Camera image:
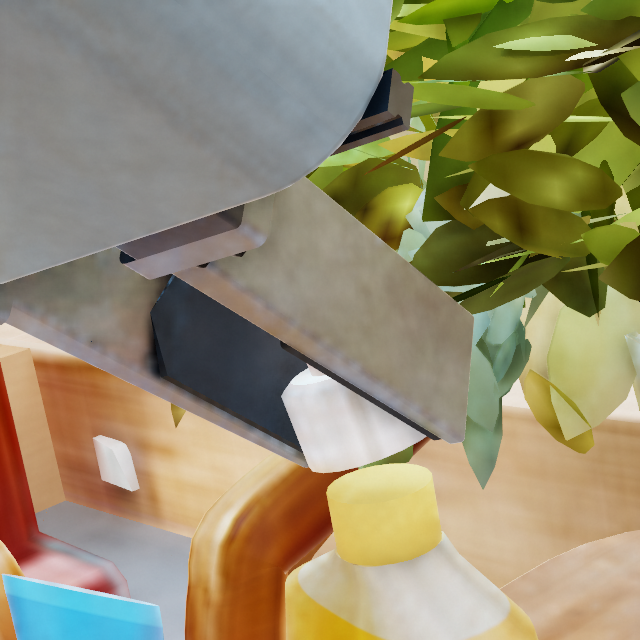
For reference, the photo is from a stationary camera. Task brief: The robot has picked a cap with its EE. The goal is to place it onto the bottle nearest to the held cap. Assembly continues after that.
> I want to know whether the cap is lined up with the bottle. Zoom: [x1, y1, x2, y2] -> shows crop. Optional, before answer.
[210, 330, 510, 630]
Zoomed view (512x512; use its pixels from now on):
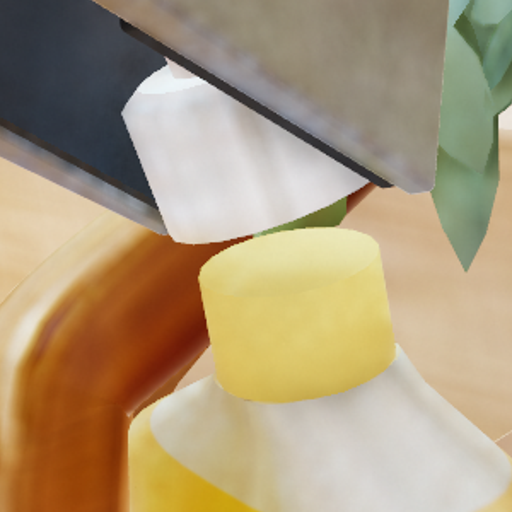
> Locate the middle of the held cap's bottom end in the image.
(282, 191)
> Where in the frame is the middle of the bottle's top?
(288, 261)
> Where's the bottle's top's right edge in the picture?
(379, 245)
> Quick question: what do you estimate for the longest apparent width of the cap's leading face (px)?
239 px
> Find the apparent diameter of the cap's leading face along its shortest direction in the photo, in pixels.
58 px
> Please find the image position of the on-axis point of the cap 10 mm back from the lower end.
(254, 120)
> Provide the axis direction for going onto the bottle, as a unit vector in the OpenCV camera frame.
[0.18, 0.96, 0.22]
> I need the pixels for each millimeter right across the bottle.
7.3
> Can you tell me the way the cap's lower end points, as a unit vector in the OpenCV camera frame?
[0.36, 0.92, 0.15]
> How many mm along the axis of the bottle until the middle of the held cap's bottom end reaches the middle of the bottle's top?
16 mm
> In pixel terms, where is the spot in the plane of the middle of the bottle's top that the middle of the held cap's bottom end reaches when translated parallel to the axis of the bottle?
(302, 303)
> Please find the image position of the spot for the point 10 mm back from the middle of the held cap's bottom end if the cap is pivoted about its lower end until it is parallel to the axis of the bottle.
(269, 117)
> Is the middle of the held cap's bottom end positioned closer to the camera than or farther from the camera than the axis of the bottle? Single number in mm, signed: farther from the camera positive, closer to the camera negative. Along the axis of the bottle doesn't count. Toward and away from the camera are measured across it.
-17
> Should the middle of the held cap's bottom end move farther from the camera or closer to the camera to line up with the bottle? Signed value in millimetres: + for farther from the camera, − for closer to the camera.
17
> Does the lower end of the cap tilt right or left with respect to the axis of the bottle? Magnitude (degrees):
right, 11°
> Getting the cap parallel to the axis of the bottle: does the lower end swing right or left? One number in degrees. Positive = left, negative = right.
11
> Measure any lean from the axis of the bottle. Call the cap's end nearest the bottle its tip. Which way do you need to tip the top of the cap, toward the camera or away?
toward
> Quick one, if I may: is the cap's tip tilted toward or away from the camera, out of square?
Toward
